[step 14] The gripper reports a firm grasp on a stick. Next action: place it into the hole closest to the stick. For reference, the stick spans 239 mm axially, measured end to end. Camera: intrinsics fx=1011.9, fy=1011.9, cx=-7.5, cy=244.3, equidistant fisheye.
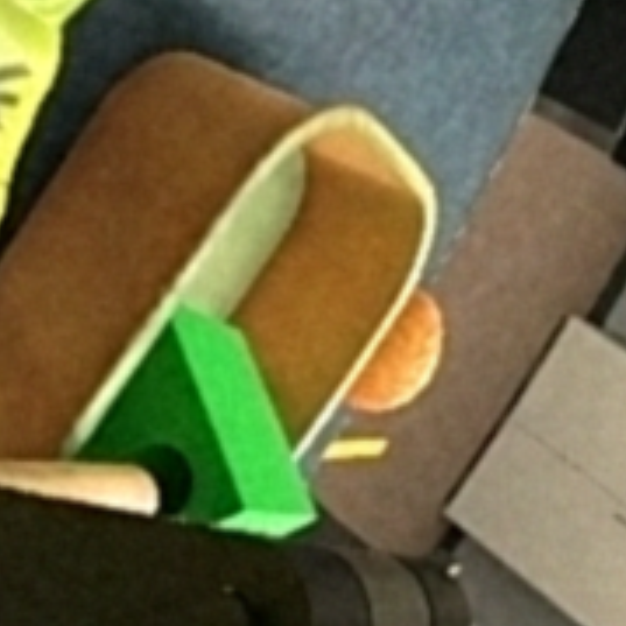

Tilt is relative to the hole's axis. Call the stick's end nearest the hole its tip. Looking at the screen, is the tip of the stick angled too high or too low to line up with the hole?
Too high

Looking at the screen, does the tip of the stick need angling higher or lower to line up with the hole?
Lower

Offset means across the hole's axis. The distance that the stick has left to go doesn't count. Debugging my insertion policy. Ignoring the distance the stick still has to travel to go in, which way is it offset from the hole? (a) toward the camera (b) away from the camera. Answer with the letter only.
a

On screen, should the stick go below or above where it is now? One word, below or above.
above

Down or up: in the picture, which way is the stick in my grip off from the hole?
down
